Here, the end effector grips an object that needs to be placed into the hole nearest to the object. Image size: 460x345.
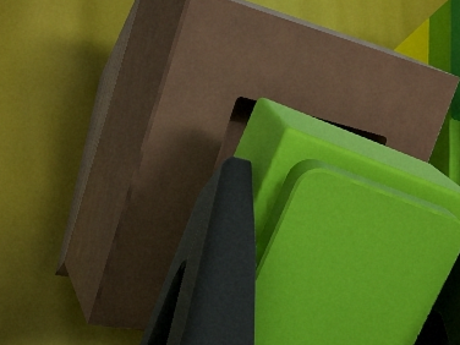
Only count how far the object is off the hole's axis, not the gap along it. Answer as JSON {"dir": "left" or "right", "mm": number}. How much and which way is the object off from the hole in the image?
{"dir": "left", "mm": 5.6}

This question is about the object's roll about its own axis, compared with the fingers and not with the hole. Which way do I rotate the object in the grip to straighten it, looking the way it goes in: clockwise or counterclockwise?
counterclockwise

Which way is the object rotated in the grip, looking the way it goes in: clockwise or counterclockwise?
clockwise

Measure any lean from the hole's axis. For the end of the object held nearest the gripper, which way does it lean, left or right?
left

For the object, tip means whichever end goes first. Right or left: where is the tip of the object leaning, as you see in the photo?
right

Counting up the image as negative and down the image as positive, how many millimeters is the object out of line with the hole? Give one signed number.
-5.4 mm

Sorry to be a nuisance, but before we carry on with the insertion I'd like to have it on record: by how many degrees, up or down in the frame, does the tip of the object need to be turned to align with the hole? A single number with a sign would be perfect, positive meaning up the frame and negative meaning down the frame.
+2°

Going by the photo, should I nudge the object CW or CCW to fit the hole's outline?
Nudge it 5° CCW.

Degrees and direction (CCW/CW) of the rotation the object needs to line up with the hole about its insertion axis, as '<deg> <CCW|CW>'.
5 CCW
